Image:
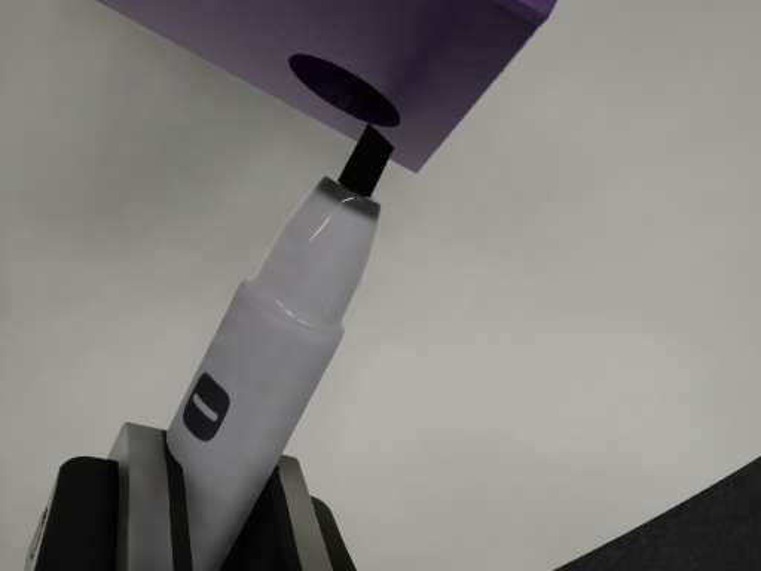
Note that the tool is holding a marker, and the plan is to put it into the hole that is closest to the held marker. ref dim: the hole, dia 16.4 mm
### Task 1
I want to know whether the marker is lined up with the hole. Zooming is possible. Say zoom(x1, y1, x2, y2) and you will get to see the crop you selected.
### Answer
zoom(140, 0, 610, 470)
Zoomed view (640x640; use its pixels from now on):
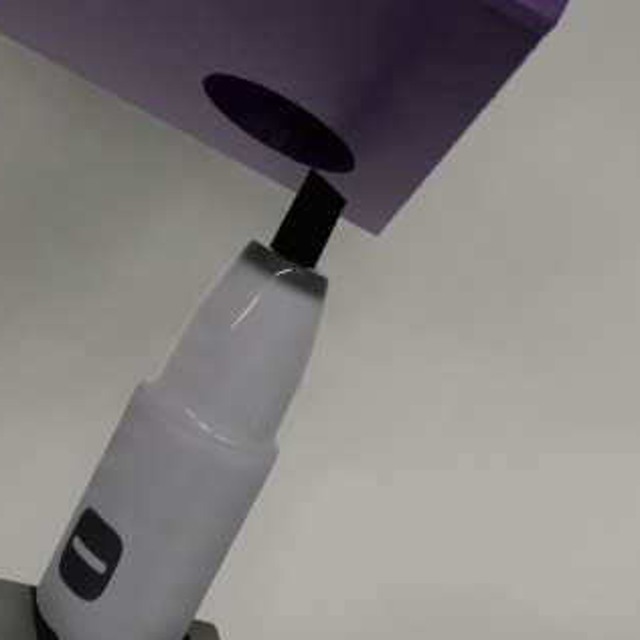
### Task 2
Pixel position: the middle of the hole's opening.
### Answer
(279, 126)
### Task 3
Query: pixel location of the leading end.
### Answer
(332, 177)
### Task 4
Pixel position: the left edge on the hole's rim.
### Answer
(202, 82)
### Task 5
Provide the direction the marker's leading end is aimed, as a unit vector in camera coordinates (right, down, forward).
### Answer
[0.46, -0.86, -0.21]
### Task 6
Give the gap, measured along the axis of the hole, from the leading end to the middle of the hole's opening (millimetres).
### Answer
2.1
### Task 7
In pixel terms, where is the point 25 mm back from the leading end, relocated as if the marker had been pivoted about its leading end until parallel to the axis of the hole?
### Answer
(211, 408)
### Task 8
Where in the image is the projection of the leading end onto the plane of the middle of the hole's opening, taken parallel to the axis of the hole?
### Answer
(342, 159)
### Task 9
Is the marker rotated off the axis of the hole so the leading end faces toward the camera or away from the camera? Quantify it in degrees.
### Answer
15° toward
